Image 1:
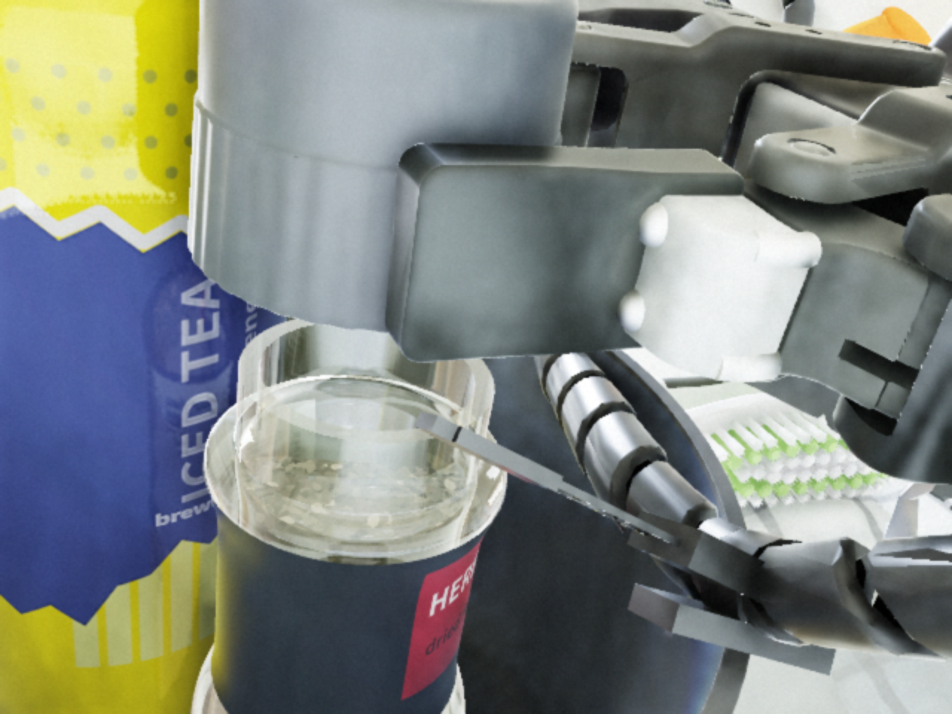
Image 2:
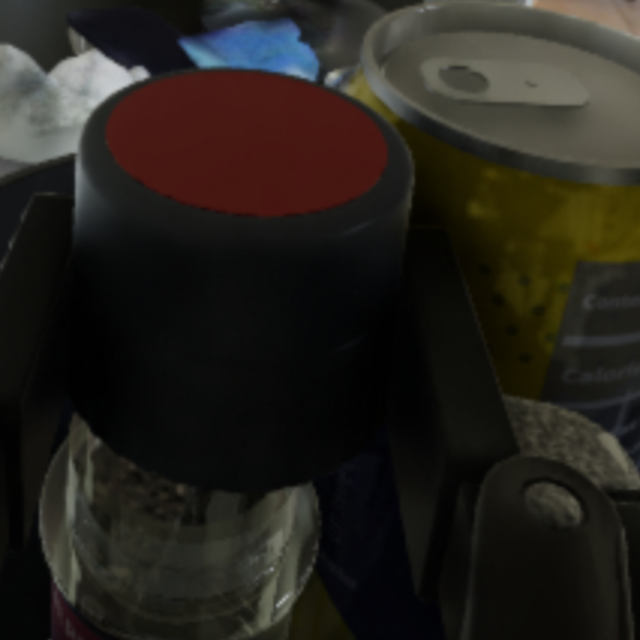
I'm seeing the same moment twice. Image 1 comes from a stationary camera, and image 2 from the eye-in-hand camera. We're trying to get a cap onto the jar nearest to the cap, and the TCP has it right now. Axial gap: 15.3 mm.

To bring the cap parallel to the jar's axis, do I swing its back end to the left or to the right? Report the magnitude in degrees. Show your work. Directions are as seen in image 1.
Leading end at (371, 248)
20 mm back along its center line: (385, 89)
If it were straight, that would be at (388, 88)
The difference has a component of 2.9 px to the left
At about 8.73 px/mm, that's 2.9 / 8.73 = 0.3 mm
Its back end leans asin(0.3 / 20) = 1° that way, so its leading end points to the right
Answer: right, 1°

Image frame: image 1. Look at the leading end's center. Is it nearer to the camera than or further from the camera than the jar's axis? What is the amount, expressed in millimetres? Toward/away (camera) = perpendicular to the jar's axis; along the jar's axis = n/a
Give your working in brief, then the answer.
Image 1: leading end at (371, 248), jar at (369, 370)
Image 2: leading end at (226, 353), jar at (186, 434)
Let g be the gap along the axis, d the offset away from image 1's camera, and s the offset to the right in image 1
s ≈ -1.4 mm
In image 1 it looks 15.3 mm out along the axis: 0.87 g + 0.5 d = 15.3
In image 2 it looks 4.3 mm across the axis (right is positive): 0.94 d - 0.35 s = 4.3
Solving: g = 15.3 mm, d = 4.1 mm
Answer: further, 4.1 mm

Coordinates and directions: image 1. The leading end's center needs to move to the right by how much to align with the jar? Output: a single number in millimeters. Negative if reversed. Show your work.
Leading end at (371, 248), jar at (369, 370)
Gap along the axis ≈ 15.3 mm
Pushed straight on, it lands at (360, 353)
Its miss has a component of 10.8 px to the left
Scale that way ≈ 7.64 px/mm
Offset = 10.8 / 7.64 = 1.4 mm
Answer: 1.4

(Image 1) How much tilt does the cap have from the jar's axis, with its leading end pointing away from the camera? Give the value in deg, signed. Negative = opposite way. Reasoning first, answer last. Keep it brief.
If it were straight, the cap would be seen about 67° from end-on
It's seen about 66° from end-on
Its back end leans 67 - 66 = 1° nearer to the camera, so its leading end points further from the camera
Answer: 1
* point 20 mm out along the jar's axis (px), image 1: (385, 226)
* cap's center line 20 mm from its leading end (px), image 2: (237, 229)
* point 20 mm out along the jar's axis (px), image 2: (196, 322)
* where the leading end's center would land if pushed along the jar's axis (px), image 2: (217, 437)
